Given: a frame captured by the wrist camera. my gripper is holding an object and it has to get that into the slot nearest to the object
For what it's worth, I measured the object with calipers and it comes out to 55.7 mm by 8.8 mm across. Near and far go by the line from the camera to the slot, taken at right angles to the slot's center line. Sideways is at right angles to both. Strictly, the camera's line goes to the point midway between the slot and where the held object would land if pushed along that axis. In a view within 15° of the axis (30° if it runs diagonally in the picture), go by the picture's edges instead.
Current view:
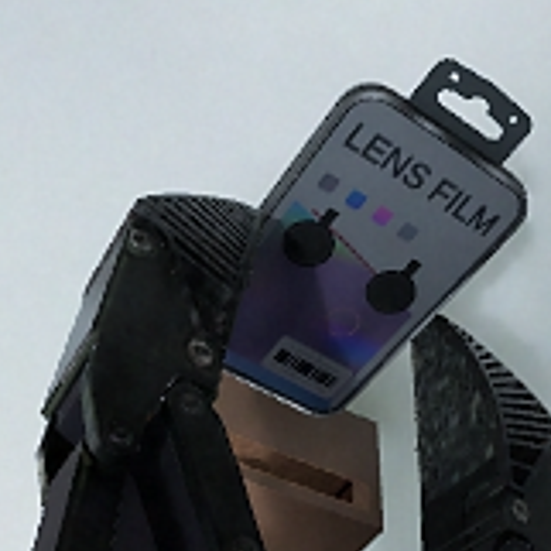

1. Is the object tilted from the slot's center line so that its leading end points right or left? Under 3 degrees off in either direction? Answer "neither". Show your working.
Leading end at (251, 378)
50 mm back along its center line: (352, 258)
If it were straight, that would be at (336, 251)
The difference has a component of 17.3 px right
At about 3.9 px/mm, that's 17.3 / 3.9 = 4.4 mm
Its rear end leans asin(4.4 / 50) = 5° that way, so its leading end points left
Answer: left

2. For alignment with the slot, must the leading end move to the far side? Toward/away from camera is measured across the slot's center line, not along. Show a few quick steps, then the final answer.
Leading end at (251, 378), slot at (272, 462)
Gap along the axis ≈ 16.4 mm
Pushed straight in, it lands at (227, 412)
Its miss has a component of 14.4 px to the far side
Scale that way ≈ 2.25 px/mm
Offset = 14.4 / 2.25 = 6.4 mm
Answer: no

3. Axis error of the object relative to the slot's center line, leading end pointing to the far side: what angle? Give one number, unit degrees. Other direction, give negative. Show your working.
Leading end at (251, 378)
50 mm back along its center line: (352, 258)
If it were straight, that would be at (336, 251)
The difference has a component of 4.6 px to the far side
At about 1.82 px/mm, that's 4.6 / 1.82 = 2.5 mm
Its rear end leans asin(2.5 / 50) = 3° that way, so its leading end points to the near side
Answer: -3
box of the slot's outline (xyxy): [182, 417, 353, 504]
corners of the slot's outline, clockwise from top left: (187, 417), (353, 480), (353, 504), (182, 441)
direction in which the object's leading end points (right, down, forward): [-0.53, 0.63, 0.57]
